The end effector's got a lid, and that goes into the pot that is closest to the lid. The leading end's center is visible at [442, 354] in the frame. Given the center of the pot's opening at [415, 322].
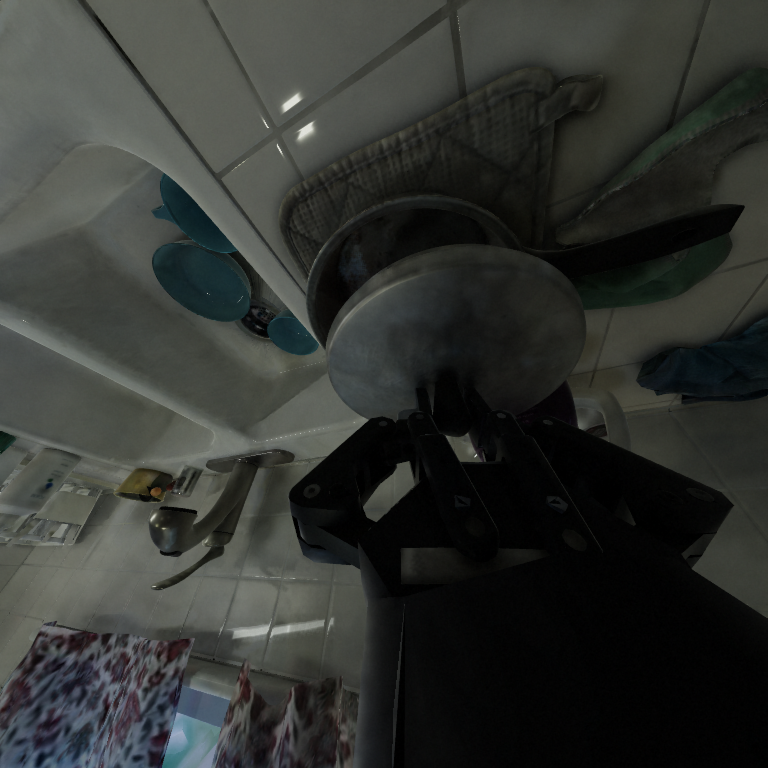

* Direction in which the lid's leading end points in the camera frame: [0.02, -0.79, 0.61]

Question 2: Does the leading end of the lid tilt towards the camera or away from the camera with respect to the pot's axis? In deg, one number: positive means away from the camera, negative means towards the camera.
-1

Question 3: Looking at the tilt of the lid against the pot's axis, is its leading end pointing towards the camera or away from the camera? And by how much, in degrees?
Towards, 1°

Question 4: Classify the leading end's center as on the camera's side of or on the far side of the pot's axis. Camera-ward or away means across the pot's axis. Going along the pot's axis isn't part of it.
Far side

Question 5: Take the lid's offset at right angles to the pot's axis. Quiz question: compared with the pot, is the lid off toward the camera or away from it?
Away from it
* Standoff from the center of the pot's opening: 0.0314 m
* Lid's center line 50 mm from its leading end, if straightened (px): [450, 414]

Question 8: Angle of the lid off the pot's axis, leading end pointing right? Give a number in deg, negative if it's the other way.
-1
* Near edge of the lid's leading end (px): [437, 246]
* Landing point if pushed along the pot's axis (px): [438, 325]
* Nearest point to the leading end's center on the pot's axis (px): [416, 350]
